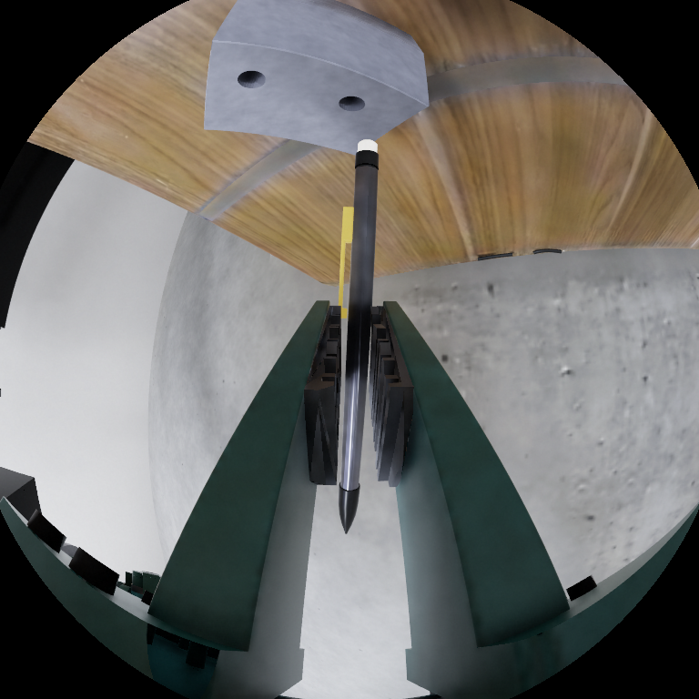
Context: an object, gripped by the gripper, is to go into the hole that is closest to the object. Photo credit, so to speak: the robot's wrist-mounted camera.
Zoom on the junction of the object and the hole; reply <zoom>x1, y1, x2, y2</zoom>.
<zoom>300, 60, 450, 210</zoom>
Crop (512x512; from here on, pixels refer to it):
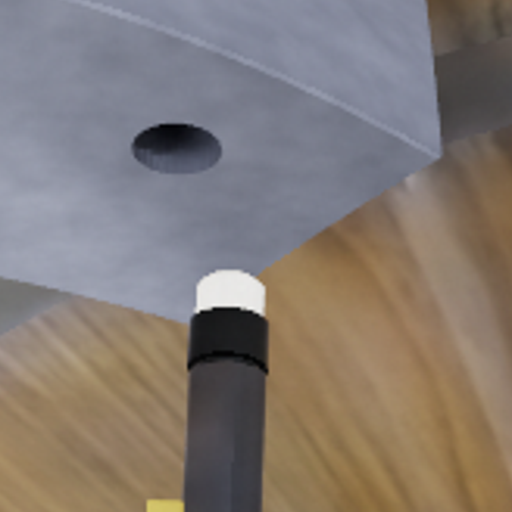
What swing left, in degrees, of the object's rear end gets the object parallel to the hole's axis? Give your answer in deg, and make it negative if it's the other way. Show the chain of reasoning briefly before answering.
Leading end at (230, 283)
10 mm back along its center line: (227, 369)
If it were straight, that would be at (226, 368)
The difference has a component of 0.8 px right
At about 11.06 px/mm, that's 0.8 / 11.06 = 0.1 mm
Its rear end leans asin(0.1 / 10) = 1° that way, so its leading end points left
Answer: 1
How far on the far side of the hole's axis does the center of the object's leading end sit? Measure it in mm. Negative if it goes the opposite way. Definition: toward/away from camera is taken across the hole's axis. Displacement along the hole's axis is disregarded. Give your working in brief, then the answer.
Leading end at (230, 283), hole at (177, 149)
Gap along the axis ≈ 18.2 mm
Pushed straight in, it lands at (236, 151)
Its miss has a component of 1.8 px to the near side
Scale that way ≈ 5.68 px/mm
Offset = 1.8 / 5.68 = 0.3 mm
Answer: -0.3
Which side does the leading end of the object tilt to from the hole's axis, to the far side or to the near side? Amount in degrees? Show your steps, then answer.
Leading end at (230, 283)
10 mm back along its center line: (227, 369)
If it were straight, that would be at (226, 368)
The difference has a component of 0.7 px to the far side
At about 4.71 px/mm, that's 0.7 / 4.71 = 0.1 mm
Its rear end leans asin(0.1 / 10) = 1° that way, so its leading end points to the near side
Answer: Near side, 1 degree
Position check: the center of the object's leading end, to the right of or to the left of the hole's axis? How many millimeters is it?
Right, 6.0 mm
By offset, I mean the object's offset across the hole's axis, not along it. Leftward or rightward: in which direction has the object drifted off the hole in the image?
Rightward
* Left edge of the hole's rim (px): (131, 148)
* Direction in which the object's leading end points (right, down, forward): [0.05, -0.97, -0.22]
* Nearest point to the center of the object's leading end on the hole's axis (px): (166, 281)
